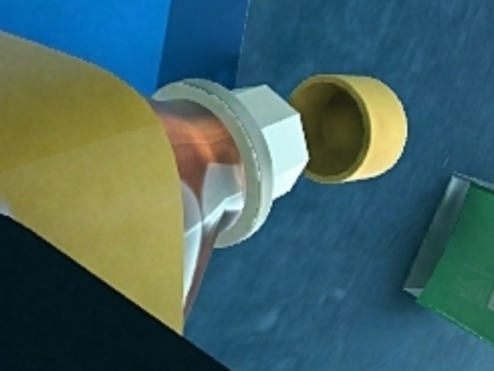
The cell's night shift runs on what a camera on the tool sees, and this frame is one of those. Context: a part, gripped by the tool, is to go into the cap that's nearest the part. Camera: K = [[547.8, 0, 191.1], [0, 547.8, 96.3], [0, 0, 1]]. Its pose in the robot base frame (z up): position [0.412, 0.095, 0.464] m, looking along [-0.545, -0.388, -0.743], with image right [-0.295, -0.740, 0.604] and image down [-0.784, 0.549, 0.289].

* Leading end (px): (260, 139)
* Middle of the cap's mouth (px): (323, 129)
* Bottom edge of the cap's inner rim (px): (327, 177)
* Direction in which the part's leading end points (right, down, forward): [0.71, -0.22, 0.67]
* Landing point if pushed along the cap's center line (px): (360, 131)
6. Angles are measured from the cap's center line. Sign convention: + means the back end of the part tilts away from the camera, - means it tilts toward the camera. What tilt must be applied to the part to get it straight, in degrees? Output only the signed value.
+3
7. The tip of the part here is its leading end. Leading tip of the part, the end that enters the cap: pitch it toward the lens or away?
Toward the lens
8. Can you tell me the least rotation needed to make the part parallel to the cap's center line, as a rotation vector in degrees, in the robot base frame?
[-6, 4, -11]
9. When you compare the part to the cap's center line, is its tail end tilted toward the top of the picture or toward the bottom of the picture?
Down
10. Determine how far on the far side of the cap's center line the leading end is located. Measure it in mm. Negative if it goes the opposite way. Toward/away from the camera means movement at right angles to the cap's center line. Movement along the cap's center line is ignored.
-11.7
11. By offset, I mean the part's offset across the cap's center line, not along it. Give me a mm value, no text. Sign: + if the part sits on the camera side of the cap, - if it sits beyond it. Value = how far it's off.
11.7
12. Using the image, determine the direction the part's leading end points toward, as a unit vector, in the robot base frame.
[-0.41, -0.90, -0.13]
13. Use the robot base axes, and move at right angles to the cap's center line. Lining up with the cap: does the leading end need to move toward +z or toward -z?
-z
